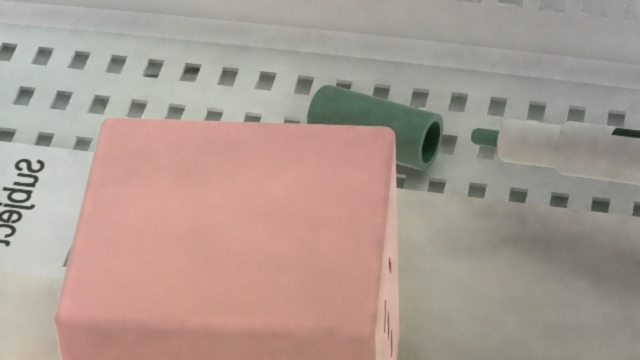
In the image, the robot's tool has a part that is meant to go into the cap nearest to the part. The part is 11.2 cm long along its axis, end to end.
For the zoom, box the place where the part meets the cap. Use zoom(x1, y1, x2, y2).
zoom(380, 40, 600, 260)
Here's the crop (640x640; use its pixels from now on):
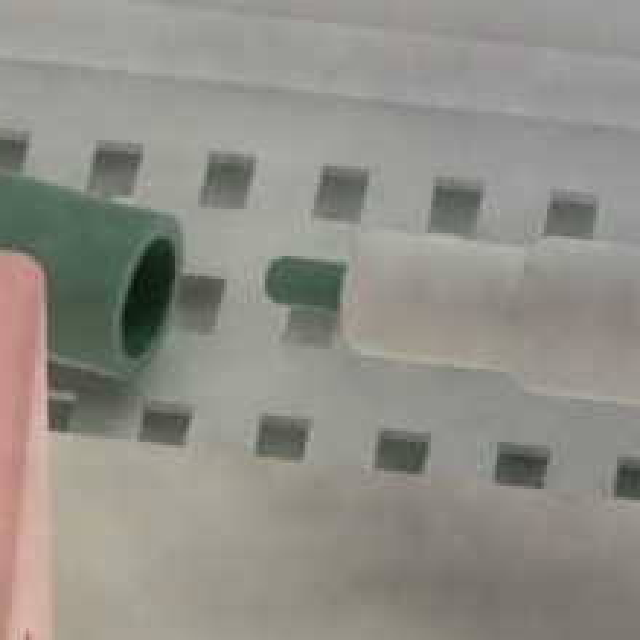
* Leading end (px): (267,278)
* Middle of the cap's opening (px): (148,297)
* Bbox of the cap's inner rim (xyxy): [121, 236, 174, 358]
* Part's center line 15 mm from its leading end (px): (443,300)
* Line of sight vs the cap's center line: 70 degrees
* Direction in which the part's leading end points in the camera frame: [-0.89, -0.13, 0.44]
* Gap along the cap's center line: 12 mm
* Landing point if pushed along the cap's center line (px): (131,241)
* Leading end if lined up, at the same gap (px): (282,334)
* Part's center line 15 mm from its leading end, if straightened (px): (442,325)
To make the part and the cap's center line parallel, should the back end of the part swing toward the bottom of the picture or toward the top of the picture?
Down
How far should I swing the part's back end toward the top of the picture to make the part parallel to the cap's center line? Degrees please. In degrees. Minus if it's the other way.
-7
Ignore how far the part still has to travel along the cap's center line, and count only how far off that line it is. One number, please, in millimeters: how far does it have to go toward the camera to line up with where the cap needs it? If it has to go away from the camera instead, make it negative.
-7 mm
